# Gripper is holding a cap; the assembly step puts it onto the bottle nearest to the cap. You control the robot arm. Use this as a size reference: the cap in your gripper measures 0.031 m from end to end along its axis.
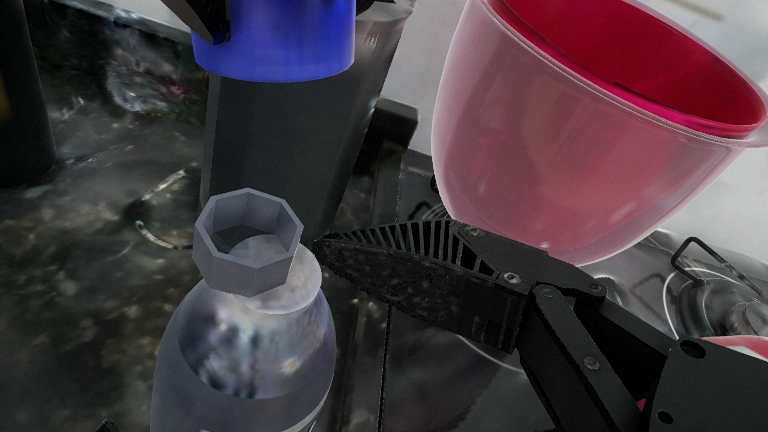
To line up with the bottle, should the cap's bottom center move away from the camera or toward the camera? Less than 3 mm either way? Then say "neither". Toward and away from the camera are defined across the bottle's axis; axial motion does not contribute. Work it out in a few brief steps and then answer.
Bottom at (276, 58), bottle at (251, 225)
Gap along the axis ≈ 38.0 mm
Pushed straight on, it lands at (251, 194)
Its miss has a component of 30.2 px away from the camera
Scale that way ≈ 3.04 px/mm
Offset = 30.2 / 3.04 = 9.9 mm
Answer: Toward
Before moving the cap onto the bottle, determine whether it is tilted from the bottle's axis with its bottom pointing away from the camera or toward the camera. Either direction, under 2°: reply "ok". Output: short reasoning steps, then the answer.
If it were straight, the cap would be seen about 60° from end-on
It's seen about 74° from end-on
Its upper end leans 74 - 60 = 14° away from the camera, so its bottom points toward the camera
Answer: Toward
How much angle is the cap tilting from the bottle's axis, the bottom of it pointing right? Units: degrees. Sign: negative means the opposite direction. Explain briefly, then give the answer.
Bottom at (276, 58)
10 mm back along its center line: (273, 2)
If it were straight, that would be at (286, 8)
The difference has a component of 13.7 px left
At about 5.79 px/mm, that's 13.7 / 5.79 = 2.4 mm
Its upper end leans asin(2.4 / 10) = 14° that way, so its bottom points right
Answer: 14
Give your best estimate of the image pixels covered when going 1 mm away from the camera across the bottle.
3.2
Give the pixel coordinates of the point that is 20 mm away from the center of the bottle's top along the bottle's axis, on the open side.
(264, 162)
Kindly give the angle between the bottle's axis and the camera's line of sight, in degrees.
41
